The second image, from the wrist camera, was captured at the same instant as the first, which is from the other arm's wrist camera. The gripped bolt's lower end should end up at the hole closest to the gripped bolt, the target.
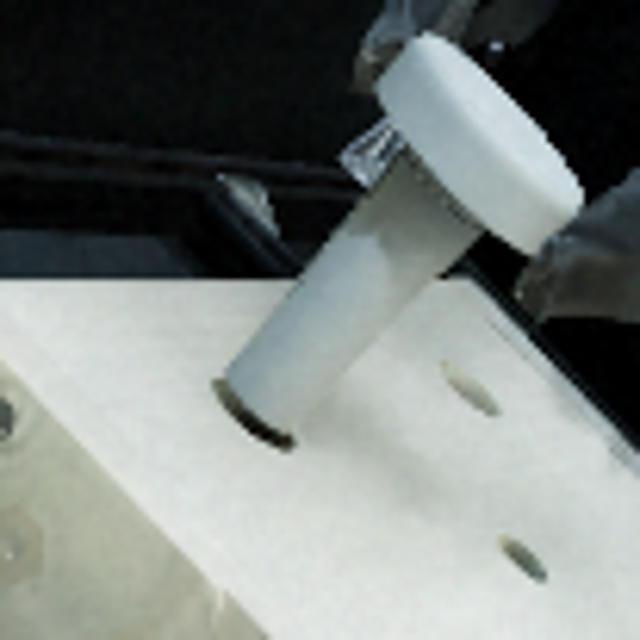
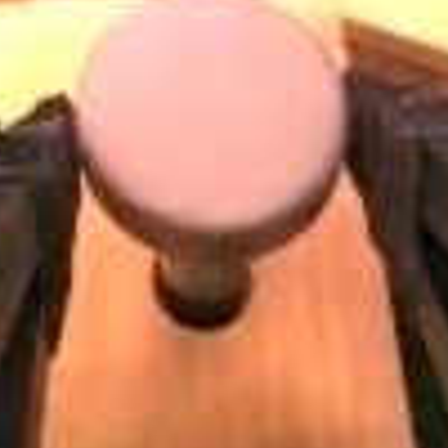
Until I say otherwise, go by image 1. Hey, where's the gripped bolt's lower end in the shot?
(257,401)
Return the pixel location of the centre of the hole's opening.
(254,414)
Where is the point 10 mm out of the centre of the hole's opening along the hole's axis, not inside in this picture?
(292,364)
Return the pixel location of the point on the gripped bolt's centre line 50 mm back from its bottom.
(478,148)
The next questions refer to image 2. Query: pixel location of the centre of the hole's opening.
(202,279)
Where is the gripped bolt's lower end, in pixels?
(203,258)
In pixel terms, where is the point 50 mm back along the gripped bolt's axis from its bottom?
(209,119)
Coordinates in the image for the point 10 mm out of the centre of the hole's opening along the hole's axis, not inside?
(206,253)
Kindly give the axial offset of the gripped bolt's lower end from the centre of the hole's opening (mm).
3 mm
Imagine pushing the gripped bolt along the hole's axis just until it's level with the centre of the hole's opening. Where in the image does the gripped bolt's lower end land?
(202,265)
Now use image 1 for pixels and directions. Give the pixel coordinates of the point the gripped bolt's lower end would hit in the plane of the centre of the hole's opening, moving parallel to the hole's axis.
(247,414)
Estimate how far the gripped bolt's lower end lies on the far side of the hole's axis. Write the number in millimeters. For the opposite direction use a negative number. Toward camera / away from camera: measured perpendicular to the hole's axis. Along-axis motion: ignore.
-2
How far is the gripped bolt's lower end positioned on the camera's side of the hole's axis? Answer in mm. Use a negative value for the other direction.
2
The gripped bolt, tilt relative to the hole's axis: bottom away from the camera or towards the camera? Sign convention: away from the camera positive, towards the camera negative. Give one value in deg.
-2
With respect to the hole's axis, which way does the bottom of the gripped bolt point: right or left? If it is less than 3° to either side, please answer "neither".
left
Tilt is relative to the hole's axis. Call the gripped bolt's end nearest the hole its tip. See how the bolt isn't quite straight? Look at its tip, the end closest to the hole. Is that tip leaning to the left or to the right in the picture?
Left
